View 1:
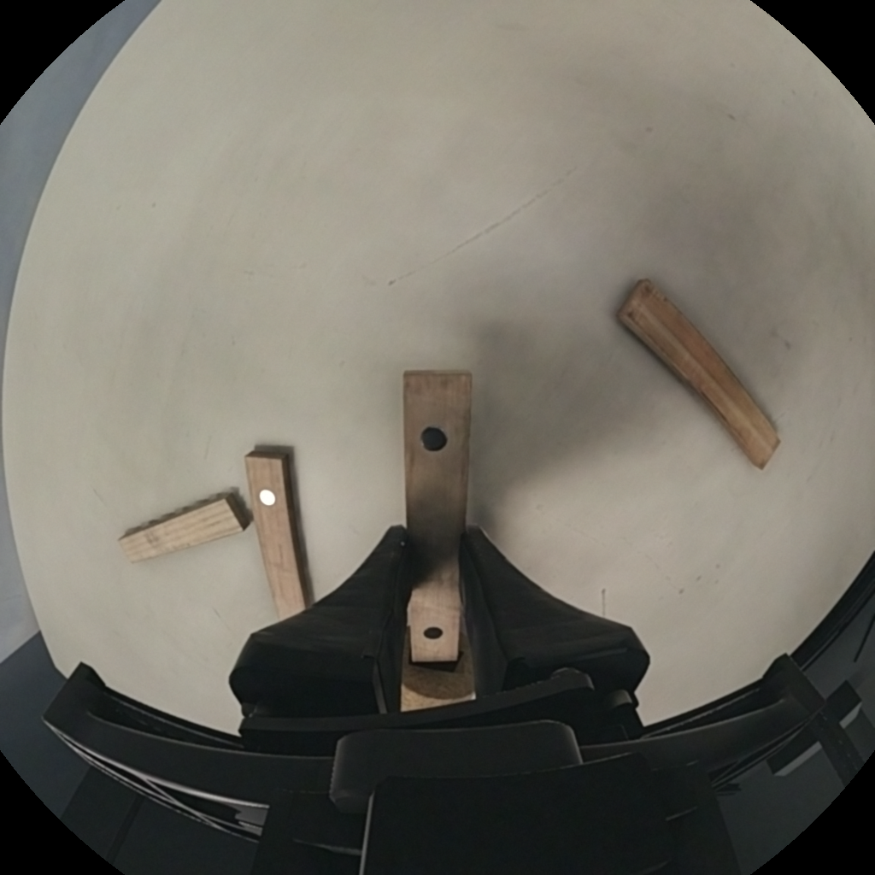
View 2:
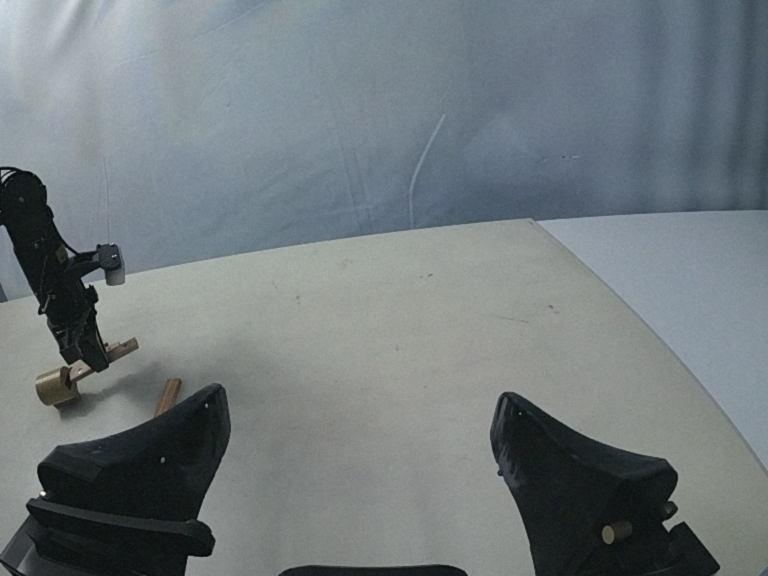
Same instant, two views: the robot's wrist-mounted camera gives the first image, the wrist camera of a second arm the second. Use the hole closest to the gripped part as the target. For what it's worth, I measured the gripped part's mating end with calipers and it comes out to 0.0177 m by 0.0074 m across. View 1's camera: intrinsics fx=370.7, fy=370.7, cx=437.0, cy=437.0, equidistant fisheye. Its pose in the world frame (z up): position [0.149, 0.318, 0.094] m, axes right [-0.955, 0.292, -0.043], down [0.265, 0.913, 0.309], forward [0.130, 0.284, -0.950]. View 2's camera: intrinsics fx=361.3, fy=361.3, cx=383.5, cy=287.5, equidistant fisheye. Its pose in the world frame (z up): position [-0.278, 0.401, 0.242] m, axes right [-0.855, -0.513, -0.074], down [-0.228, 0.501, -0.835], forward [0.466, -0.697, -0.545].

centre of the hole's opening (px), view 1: (437, 658)
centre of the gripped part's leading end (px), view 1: (434, 654)
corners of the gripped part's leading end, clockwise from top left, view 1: (412, 648), (455, 647), (457, 661), (412, 661)
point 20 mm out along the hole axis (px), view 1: (450, 628)
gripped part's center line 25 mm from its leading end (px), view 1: (434, 613)
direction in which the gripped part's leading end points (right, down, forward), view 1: [-0.01, 0.95, 0.31]
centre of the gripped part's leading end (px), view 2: (71, 378)
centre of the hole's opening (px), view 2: (69, 381)
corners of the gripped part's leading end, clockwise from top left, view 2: (69, 372), (72, 375), (72, 384), (69, 380)
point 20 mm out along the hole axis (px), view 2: (80, 377)
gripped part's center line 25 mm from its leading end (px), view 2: (85, 370)
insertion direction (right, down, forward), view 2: [-0.88, 0.31, -0.35]
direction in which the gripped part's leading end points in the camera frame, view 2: [-0.75, 0.41, -0.52]
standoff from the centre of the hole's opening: 5 mm
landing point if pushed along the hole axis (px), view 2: (68, 379)
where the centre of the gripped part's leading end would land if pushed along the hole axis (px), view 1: (431, 661)
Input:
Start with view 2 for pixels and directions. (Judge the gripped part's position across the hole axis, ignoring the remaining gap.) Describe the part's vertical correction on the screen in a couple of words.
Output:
Move it down
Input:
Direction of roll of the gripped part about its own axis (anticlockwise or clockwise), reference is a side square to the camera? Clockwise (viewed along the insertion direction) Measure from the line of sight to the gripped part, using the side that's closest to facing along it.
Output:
anticlockwise
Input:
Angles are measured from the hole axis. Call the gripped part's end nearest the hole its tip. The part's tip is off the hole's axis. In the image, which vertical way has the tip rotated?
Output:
Down
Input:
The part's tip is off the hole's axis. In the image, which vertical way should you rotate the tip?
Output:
Up
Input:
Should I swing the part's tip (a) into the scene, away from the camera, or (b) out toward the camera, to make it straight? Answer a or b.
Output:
a
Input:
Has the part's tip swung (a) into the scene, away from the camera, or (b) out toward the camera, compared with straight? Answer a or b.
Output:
b
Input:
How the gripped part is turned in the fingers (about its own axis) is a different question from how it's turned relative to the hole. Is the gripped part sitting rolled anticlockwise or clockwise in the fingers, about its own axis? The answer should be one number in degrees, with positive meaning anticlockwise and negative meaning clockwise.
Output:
0
